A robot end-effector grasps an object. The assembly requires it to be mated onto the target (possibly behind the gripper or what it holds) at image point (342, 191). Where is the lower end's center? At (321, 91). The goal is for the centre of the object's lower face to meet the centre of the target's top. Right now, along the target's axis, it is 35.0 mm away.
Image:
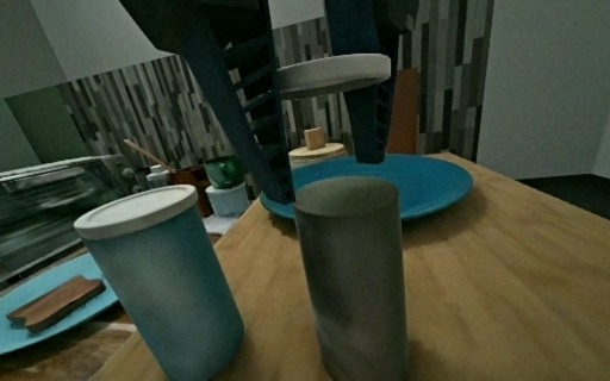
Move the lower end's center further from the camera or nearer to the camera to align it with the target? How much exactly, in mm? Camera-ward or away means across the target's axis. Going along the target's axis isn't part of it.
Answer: nearer, 1.5 mm
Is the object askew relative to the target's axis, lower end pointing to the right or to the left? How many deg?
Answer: left, 0.1°
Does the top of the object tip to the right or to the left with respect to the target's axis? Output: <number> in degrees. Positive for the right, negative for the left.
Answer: +0.1
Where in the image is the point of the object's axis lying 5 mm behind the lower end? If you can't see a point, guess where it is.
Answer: (319, 74)
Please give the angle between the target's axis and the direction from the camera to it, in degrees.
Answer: 69.0°
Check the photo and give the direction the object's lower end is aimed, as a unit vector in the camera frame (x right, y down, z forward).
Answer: [0.15, 0.94, 0.32]
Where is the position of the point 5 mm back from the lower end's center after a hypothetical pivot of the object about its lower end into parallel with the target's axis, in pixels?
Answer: (319, 74)
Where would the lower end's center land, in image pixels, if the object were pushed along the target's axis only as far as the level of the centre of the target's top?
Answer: (333, 191)
